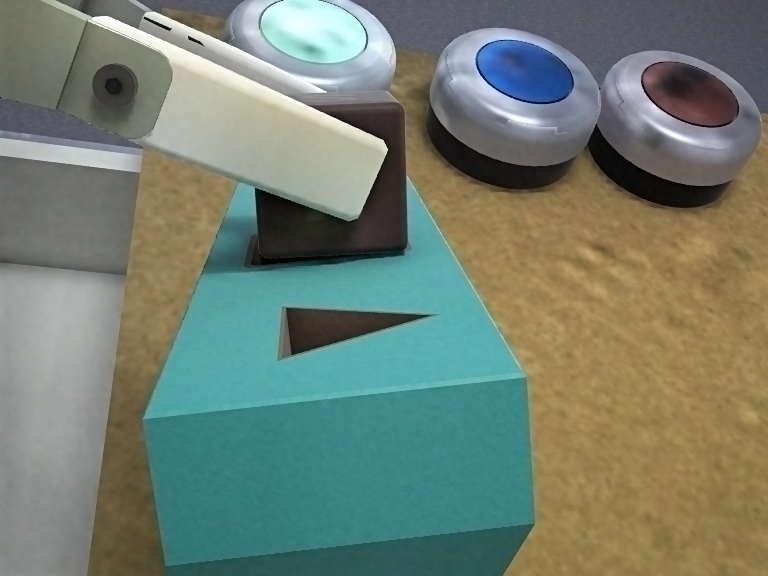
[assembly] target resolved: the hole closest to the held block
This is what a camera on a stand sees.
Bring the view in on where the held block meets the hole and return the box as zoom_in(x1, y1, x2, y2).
zoom_in(210, 30, 480, 300)
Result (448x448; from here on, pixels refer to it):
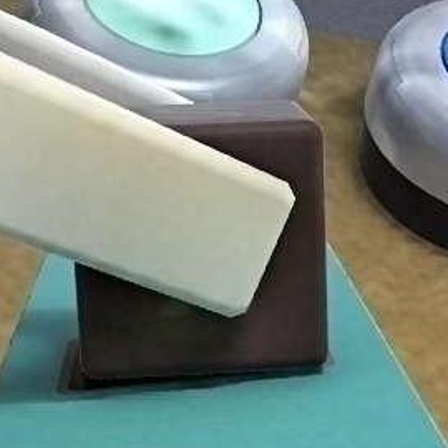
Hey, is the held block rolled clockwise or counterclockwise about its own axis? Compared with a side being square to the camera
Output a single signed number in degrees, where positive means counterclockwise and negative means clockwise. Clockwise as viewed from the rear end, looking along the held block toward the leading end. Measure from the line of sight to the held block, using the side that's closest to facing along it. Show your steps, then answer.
Across its leading end, its midline runs from (85, 355) to (317, 344)
Square to the camera, that would run from (85, 354) to (317, 345)
So it's rolled about 2° counterclockwise
Answer: 2
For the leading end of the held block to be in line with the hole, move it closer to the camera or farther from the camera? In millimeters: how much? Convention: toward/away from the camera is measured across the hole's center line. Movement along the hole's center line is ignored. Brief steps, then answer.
Leading end at (202, 350), hole at (193, 351)
Gap along the axis ≈ 1.6 mm
Pushed straight in, it lands at (203, 361)
Its miss has a component of 10.7 px closer to the camera
Scale that way ≈ 1.56 px/mm
Offset = 10.7 / 1.56 = 6.9 mm
Answer: Farther, 6.9 mm
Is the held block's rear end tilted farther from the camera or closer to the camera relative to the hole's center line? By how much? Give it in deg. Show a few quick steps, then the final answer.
If it were straight, the held block would be seen about 78° from end-on
It's seen about 77° from end-on
Its rear end leans 78 - 77 = 1° closer to the camera, so its leading end points farther from the camera
Answer: Closer, 1°
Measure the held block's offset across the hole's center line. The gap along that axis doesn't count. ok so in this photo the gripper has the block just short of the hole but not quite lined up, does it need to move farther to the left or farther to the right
farther to the left
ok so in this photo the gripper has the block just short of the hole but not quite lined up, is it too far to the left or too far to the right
too far to the right
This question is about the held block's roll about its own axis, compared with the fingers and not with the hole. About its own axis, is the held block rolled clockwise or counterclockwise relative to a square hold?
Counterclockwise
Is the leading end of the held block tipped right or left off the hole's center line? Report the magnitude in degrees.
Left, 3°
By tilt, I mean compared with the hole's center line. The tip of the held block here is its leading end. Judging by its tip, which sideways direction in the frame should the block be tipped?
Right
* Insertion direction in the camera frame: [0.09, 0.96, 0.26]
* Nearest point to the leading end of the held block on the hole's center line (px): (192, 340)
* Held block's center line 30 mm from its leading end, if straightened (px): (178, 127)
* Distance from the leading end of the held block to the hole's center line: 7.0 mm
